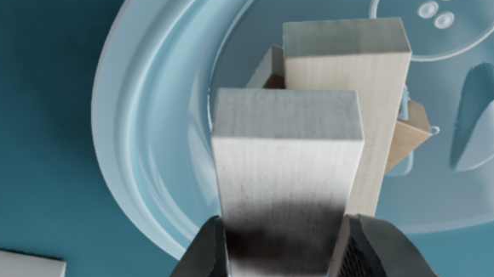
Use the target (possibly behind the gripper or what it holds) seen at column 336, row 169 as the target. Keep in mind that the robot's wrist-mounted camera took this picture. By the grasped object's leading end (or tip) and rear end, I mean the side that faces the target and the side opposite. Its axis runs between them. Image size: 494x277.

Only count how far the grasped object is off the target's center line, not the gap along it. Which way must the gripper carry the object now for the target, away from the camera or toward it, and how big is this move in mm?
Away from the camera, 3.2 mm.

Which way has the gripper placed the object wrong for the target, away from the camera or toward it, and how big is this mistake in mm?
Toward the camera, 3.2 mm.

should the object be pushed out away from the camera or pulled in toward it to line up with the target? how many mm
pushed out away from the camera, 3.2 mm

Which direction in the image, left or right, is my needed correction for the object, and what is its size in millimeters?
Right, 17.4 mm

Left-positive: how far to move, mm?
-17.4 mm

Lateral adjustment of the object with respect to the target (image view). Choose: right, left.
Right

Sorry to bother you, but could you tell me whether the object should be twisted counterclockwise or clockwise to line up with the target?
Counterclockwise

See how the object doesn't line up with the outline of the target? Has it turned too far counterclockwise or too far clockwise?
clockwise

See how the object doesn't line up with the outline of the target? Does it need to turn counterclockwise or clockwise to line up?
counterclockwise
